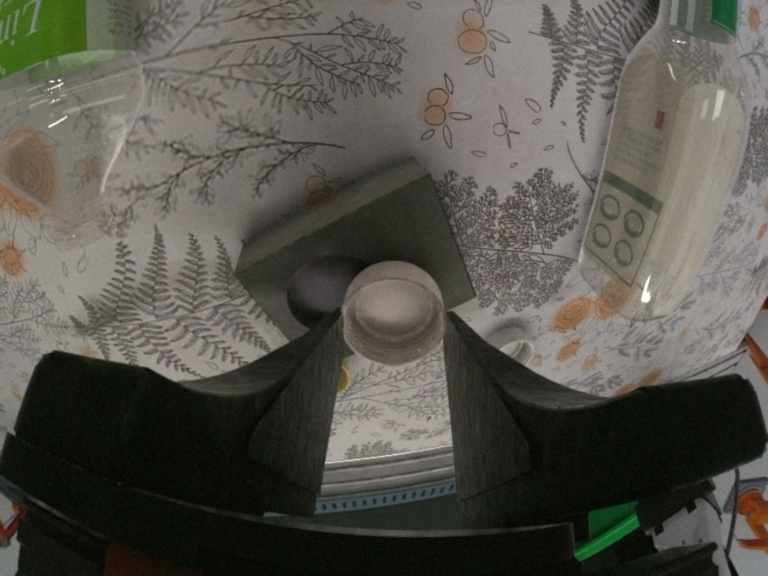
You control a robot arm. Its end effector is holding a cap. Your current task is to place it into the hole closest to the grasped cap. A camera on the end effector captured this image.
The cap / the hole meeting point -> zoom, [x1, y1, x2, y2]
[190, 110, 540, 460]
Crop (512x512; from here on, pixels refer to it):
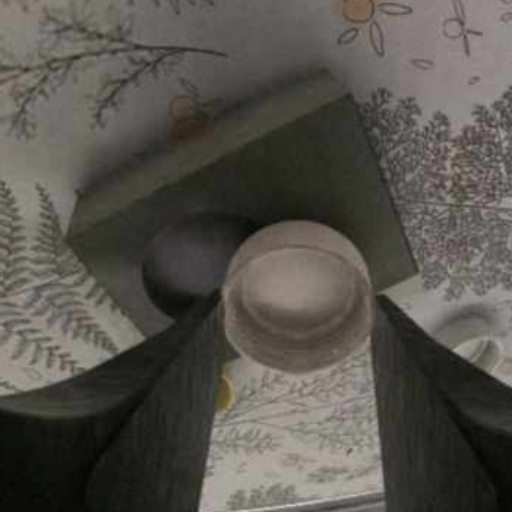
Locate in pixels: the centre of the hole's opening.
(212, 273)
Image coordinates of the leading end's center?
(297, 283)
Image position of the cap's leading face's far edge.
(306, 339)
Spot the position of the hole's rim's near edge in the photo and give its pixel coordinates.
(195, 213)
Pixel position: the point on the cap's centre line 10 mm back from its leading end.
(297, 301)
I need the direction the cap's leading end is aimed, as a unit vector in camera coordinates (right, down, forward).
[0.04, -0.45, 0.89]
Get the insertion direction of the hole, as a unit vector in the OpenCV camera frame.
[-0.18, -0.56, 0.81]
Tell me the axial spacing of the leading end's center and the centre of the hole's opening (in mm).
7.4
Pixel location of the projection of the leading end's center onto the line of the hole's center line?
(214, 289)
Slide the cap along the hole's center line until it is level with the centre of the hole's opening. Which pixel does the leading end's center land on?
(292, 268)
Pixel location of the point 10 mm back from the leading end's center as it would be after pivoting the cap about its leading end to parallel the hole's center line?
(305, 305)
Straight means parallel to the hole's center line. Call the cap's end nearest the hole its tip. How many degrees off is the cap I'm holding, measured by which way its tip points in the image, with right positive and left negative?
11°
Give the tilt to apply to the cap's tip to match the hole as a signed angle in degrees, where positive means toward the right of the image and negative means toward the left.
-11°
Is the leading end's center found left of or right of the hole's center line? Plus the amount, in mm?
23.1 mm right
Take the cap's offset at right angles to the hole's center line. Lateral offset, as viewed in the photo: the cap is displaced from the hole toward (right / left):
Right
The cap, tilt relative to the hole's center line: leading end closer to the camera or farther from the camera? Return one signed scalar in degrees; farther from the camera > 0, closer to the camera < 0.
10
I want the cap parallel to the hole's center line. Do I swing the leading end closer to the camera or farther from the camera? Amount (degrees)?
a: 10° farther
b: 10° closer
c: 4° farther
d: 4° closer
b
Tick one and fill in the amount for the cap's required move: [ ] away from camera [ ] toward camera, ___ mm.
Toward camera, 4.6 mm
